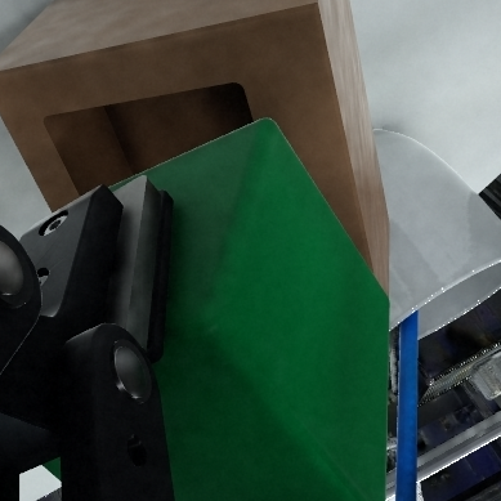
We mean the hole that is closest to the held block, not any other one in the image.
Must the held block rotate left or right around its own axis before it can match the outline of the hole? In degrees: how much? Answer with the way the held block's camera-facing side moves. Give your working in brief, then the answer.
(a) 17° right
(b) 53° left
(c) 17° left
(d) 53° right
Across its leading end, its midline runs from (138, 279) to (337, 212)
Matched to the hole, that would run from (123, 257) to (348, 240)
So it's rolled about 17° left
=> a
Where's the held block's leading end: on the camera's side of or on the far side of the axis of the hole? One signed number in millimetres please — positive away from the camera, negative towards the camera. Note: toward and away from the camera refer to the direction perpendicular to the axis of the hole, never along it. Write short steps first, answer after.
Leading end at (228, 249), hole at (170, 189)
Gap along the axis ≈ 24.1 mm
Pushed straight in, it lands at (247, 181)
Its miss has a component of 33.1 px towards the camera
Scale that way ≈ 3.22 px/mm
Offset = 33.1 / 3.22 = 10.3 mm
=> -10.3
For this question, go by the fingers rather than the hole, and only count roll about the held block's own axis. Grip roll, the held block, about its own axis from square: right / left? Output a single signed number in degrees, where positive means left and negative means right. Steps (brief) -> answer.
Across its leading end, its midline runs from (138, 279) to (337, 212)
Square in the fingers, that would run from (137, 278) to (338, 214)
So it's rolled about 1° left
=> 1
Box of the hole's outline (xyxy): [40, 80, 293, 270]
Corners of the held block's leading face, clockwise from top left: (70, 201), (271, 110), (392, 299), (198, 348)
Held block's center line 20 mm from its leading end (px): (208, 320)
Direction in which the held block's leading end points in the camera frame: [0.24, -0.62, 0.75]
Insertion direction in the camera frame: [0.23, -0.62, 0.75]
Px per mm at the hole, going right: 4.0
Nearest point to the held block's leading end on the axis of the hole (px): (142, 254)
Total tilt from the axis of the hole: 0°
